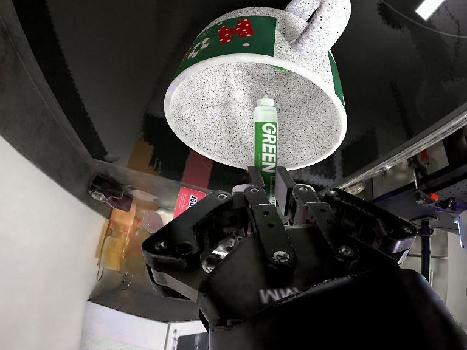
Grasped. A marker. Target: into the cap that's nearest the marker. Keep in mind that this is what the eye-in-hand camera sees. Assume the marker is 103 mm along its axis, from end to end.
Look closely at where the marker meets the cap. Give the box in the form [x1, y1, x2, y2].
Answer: [190, 30, 320, 160]
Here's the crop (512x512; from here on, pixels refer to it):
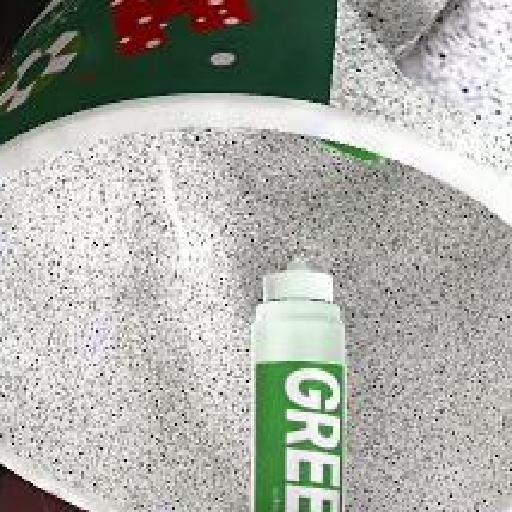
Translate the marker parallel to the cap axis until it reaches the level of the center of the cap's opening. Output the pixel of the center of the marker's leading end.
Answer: x=346, y=142
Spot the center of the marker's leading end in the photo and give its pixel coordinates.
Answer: x=297, y=259
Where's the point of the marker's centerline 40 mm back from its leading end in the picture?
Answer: x=297, y=465
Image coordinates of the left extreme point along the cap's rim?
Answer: x=313, y=132
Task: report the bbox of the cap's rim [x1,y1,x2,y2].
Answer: [313, 131, 381, 162]
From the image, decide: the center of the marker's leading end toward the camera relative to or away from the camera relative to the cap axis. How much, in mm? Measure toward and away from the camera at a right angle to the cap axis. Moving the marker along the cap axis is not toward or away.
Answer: Unclear from this view: probably between 13 mm toward and 1 mm toward. A closer look or another angle would help.
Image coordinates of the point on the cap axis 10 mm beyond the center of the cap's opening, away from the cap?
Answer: x=328, y=191
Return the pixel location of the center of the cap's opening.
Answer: x=347, y=146
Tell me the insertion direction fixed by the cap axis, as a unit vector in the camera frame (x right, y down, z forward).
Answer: [0.37, -0.88, -0.31]
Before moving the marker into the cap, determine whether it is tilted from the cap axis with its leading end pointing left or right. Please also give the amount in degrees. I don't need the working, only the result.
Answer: left, 22°
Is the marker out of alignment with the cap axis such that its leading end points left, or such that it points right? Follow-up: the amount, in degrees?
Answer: left, 22°
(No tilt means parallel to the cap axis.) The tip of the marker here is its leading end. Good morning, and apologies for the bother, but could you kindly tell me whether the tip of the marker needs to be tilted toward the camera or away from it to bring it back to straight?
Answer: Toward
